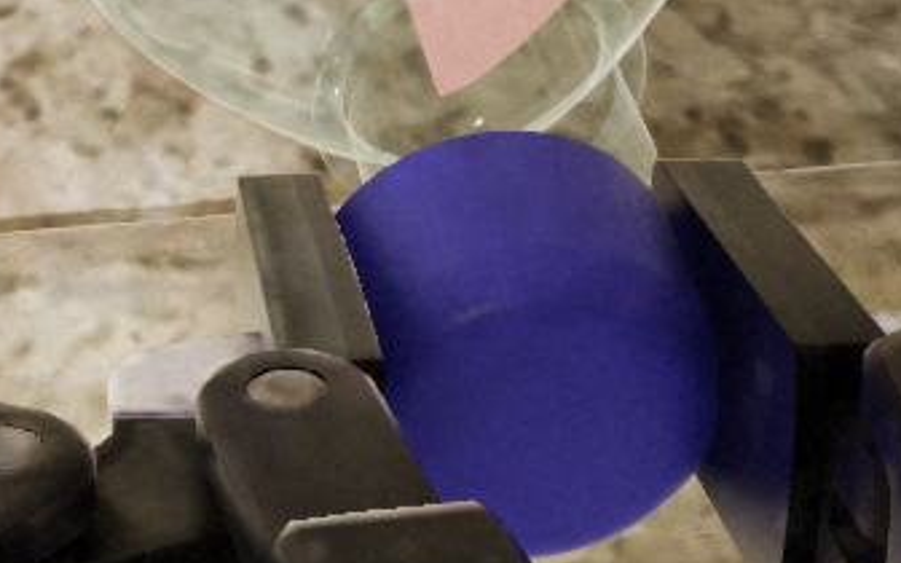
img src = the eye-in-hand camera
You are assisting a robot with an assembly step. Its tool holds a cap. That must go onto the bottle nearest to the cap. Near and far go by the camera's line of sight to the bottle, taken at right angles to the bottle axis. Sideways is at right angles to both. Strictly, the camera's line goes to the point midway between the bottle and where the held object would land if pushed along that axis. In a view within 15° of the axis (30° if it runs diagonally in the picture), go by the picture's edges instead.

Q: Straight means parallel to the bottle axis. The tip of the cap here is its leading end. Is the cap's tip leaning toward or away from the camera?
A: It's leaning away from the camera.
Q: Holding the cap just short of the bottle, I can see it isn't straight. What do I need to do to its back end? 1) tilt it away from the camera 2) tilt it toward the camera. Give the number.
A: 1
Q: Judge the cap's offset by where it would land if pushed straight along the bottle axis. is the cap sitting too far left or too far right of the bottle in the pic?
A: too far left
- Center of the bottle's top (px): (516, 198)
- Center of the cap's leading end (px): (489, 281)
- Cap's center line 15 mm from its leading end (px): (525, 396)
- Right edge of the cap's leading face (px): (668, 224)
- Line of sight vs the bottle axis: 45 degrees
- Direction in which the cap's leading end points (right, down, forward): [-0.02, -0.52, 0.85]
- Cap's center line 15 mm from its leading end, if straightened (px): (534, 414)
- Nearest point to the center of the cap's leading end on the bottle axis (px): (542, 266)
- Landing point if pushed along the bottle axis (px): (466, 212)
